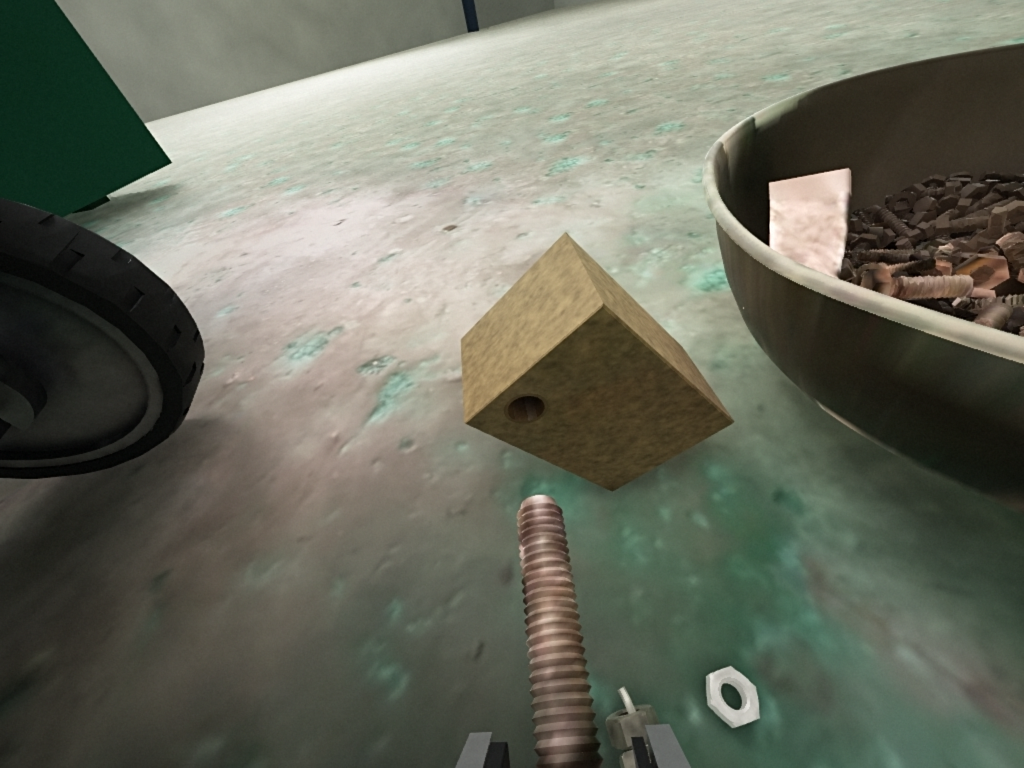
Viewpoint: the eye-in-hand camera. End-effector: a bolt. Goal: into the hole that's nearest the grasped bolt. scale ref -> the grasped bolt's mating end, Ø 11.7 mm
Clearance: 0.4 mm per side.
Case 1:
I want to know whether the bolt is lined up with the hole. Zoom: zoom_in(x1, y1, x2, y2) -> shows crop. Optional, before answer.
zoom_in(300, 330, 730, 760)
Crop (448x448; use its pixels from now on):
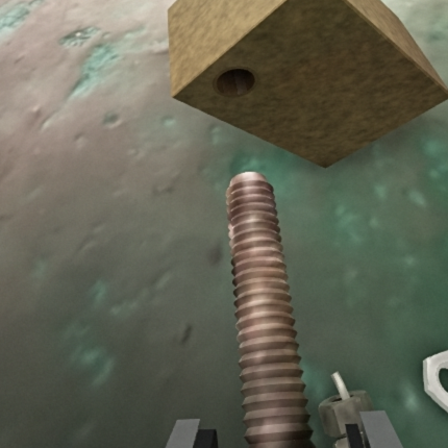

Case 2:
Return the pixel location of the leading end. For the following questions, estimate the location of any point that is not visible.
x=248, y=181

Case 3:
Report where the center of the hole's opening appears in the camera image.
x=235, y=82

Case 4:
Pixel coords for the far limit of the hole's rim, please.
x=237, y=94

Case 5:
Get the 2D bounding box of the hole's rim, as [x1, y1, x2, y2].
[216, 68, 254, 95]

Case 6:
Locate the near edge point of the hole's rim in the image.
x=233, y=69

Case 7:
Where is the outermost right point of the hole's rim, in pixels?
x=255, y=78

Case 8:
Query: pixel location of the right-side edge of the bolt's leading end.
x=268, y=178

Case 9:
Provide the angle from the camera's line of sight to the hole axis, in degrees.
49°

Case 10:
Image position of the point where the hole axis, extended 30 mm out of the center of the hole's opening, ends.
x=252, y=166

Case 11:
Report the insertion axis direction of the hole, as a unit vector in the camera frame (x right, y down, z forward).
[-0.12, -0.70, 0.71]

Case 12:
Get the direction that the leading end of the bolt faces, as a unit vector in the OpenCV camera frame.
[-0.06, -0.70, 0.71]

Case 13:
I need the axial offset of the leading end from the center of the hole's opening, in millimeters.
36 mm

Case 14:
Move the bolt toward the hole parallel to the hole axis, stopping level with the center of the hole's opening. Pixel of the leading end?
x=228, y=75

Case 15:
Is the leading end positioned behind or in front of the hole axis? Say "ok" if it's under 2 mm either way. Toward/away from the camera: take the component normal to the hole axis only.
in front

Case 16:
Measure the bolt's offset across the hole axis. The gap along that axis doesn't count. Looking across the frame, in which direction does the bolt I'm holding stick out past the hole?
To the left.

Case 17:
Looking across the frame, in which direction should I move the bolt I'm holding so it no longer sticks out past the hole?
To the right.

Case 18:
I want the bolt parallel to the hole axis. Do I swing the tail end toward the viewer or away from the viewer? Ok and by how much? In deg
away, 1°
